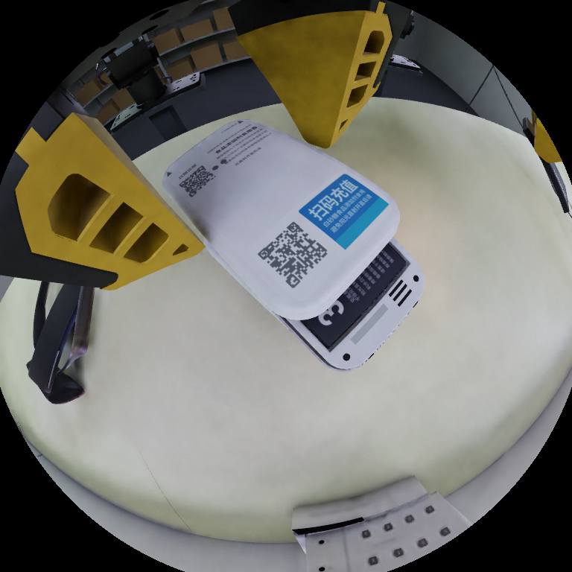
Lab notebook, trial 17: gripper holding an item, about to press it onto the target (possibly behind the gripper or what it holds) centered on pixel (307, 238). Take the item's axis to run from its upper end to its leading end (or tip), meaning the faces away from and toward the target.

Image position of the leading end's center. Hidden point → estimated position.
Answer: [259, 185]
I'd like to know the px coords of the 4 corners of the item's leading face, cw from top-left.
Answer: [158, 183], [242, 120], [409, 216], [298, 338]
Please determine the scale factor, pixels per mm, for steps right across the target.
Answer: 2.5
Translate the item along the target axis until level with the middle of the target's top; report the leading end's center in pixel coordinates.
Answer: [262, 196]
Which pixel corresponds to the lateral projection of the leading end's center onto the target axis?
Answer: [308, 228]
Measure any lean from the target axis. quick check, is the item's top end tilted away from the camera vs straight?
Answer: yes
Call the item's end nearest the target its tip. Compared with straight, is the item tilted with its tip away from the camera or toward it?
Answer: It's tilted with its tip toward the camera.
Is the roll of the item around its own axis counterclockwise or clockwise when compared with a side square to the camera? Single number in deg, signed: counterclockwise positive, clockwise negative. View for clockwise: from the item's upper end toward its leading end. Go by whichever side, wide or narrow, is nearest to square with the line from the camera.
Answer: 27
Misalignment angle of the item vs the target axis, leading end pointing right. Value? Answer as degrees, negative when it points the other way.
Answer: 2
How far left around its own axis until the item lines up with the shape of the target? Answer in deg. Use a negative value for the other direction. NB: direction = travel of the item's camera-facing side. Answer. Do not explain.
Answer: 1
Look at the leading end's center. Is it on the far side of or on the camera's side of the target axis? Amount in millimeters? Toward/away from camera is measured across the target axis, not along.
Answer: 23.2 mm to the far side
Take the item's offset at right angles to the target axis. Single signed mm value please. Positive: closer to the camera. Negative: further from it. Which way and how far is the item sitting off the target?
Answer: -23.2
